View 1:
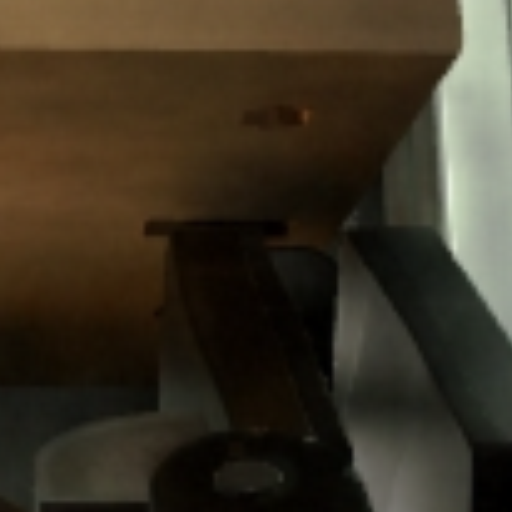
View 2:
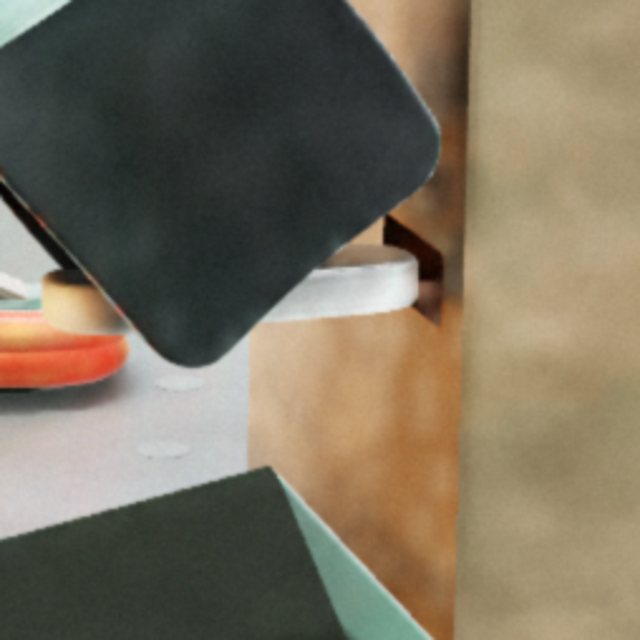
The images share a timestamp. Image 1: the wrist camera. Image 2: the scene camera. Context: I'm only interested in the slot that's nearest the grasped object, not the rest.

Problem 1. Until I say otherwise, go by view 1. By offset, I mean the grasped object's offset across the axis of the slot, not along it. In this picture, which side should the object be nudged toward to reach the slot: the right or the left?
It should be nudged toward the left.
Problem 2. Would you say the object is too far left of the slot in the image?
No
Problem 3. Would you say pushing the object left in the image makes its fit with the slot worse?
No
